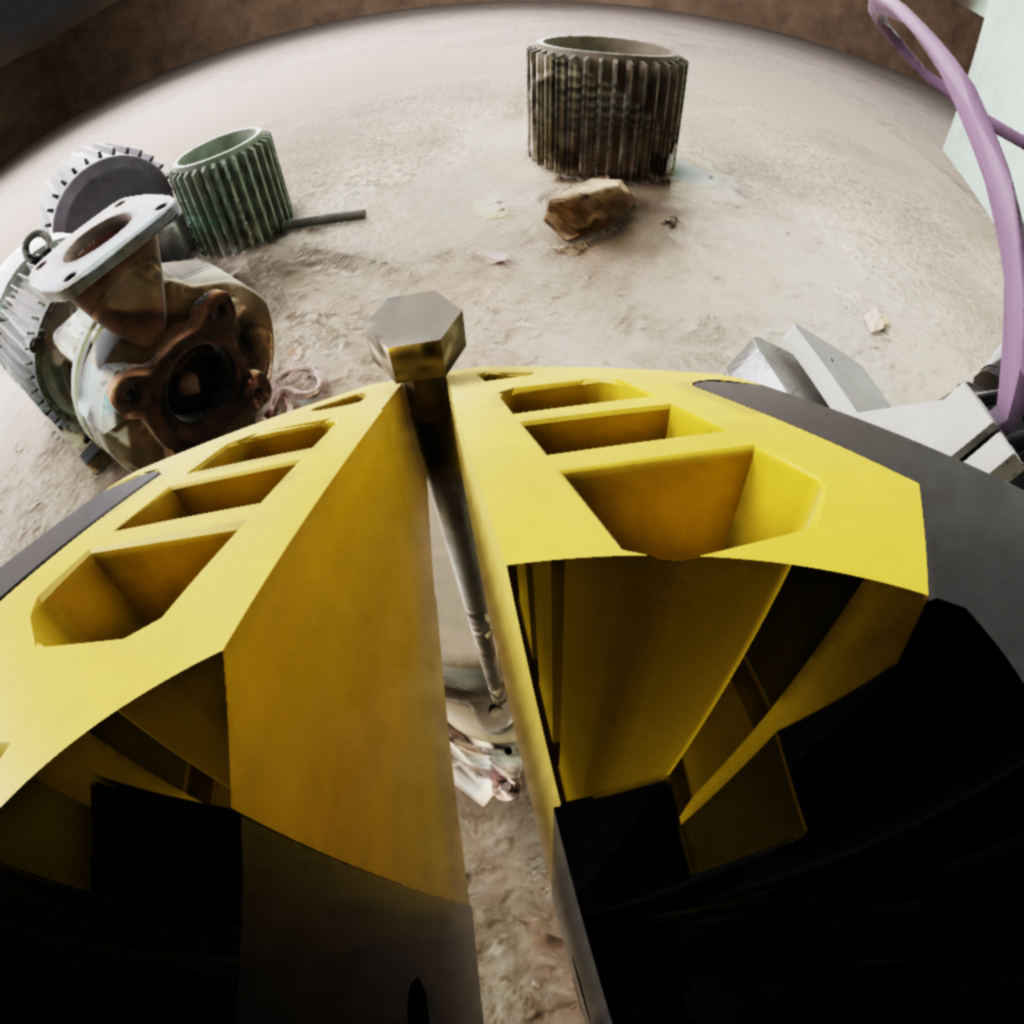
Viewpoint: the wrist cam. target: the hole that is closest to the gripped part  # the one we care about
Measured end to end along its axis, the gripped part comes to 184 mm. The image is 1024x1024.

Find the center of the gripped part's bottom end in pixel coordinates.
[499, 700]
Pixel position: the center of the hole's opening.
[495, 710]
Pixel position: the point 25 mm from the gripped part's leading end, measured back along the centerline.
[495, 686]
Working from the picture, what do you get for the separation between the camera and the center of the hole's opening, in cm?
23.3 cm
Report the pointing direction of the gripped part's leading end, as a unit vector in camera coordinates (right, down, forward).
[0.03, 0.53, 0.85]
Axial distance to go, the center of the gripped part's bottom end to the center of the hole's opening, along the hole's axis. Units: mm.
Can't tell exactly from nearly end-on: about 0 to 18 mm. A look from the side would help.
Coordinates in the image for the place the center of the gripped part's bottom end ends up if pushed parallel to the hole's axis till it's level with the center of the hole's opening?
[500, 704]
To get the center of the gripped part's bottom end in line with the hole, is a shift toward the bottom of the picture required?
yes
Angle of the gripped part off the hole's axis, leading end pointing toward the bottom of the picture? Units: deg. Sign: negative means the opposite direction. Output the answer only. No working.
0.7
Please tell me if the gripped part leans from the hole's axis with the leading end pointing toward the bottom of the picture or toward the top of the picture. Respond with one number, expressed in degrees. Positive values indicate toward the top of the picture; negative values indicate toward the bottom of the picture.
-0.7
